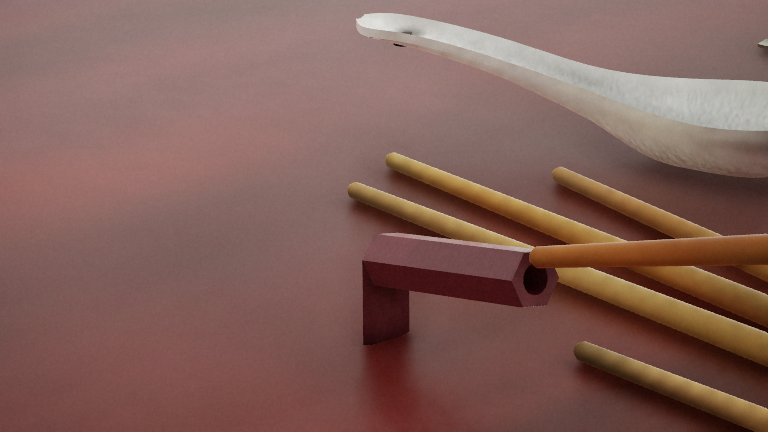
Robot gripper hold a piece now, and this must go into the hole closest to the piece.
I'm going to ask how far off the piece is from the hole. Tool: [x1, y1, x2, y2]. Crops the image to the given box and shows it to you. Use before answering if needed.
[470, 180, 620, 330]
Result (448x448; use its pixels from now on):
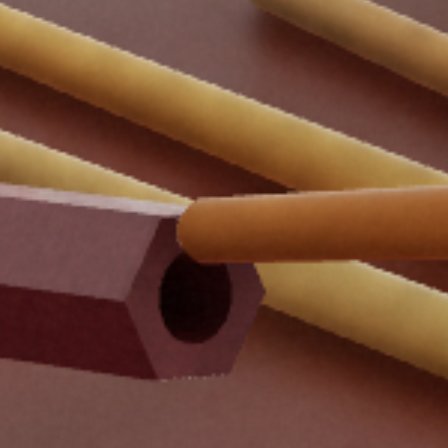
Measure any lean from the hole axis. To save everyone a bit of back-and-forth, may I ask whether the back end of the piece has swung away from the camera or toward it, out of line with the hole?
Toward
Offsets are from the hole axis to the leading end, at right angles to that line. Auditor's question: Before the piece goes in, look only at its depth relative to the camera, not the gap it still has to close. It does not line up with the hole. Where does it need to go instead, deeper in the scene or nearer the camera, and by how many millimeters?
Deeper in the scene, 2.7 mm
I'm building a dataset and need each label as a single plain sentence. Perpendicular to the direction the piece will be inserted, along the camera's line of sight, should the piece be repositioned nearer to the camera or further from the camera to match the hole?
It should be repositioned further from the camera.
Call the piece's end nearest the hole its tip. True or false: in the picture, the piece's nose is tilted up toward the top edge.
False
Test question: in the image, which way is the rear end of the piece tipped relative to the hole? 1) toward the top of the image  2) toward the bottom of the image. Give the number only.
1
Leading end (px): [195, 231]
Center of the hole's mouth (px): [195, 296]
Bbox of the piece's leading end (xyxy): [168, 198, 221, 263]
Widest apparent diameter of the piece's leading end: 66 px
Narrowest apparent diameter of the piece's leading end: 52 px
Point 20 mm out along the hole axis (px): [405, 324]
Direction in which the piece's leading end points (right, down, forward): [-0.54, 0.04, 0.84]
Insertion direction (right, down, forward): [-0.61, -0.07, 0.79]
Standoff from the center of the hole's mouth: 2.1 mm
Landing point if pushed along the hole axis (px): [173, 228]
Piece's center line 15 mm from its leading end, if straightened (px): [351, 250]
